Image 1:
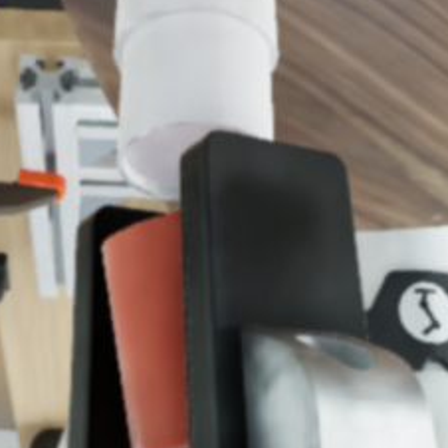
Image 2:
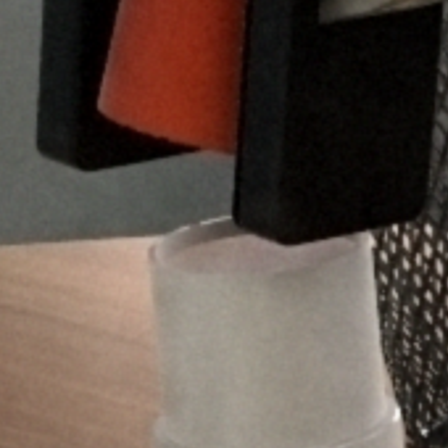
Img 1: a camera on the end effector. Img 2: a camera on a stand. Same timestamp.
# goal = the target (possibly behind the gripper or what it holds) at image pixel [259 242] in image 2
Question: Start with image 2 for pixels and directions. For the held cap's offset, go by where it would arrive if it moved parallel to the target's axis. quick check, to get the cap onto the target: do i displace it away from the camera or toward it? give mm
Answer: toward the camera, 1.4 mm
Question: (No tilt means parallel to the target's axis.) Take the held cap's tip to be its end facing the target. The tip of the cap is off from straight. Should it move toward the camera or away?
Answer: away
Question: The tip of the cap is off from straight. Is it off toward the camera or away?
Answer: toward
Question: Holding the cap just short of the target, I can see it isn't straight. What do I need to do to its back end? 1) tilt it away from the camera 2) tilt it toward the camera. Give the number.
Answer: 2
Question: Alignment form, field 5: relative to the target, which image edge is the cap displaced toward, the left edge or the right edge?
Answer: Left edge
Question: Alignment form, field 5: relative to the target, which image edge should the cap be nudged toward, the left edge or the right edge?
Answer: Right edge
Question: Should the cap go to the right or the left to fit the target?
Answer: It should go to the right.
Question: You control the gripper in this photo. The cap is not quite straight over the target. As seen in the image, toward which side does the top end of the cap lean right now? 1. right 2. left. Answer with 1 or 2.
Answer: 1
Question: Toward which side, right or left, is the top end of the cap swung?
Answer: right
